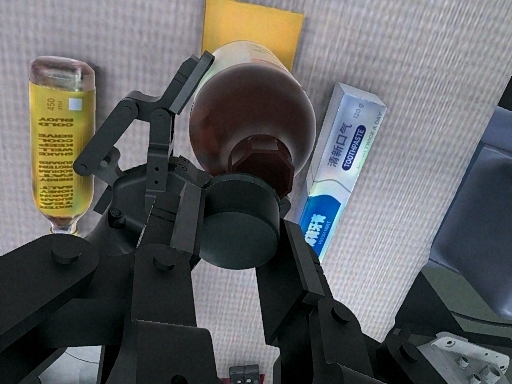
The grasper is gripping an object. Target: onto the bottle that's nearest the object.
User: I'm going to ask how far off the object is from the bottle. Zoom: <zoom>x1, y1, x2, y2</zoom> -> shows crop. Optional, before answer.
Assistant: <zoom>170, 110, 350, 290</zoom>
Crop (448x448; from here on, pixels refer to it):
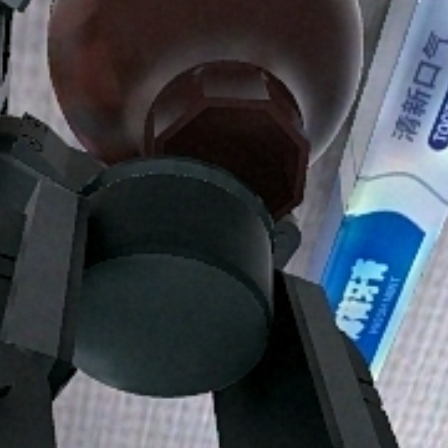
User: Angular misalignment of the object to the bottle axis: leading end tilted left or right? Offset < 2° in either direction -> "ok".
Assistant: Right
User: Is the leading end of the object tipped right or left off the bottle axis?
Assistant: Right
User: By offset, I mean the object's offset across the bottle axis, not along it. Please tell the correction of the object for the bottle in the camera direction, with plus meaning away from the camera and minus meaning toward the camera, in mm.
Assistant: -6.7 mm
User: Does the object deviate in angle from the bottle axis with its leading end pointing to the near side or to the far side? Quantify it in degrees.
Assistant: 12° to the near side
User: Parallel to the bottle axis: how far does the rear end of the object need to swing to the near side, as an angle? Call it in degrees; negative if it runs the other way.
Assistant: 12
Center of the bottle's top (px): (231, 170)
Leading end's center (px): (170, 238)
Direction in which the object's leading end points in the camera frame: [0.04, -0.65, 0.75]
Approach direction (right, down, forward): [-0.08, -0.47, 0.88]
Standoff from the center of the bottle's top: 5.1 mm
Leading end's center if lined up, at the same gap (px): (234, 186)
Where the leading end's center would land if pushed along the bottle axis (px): (168, 220)
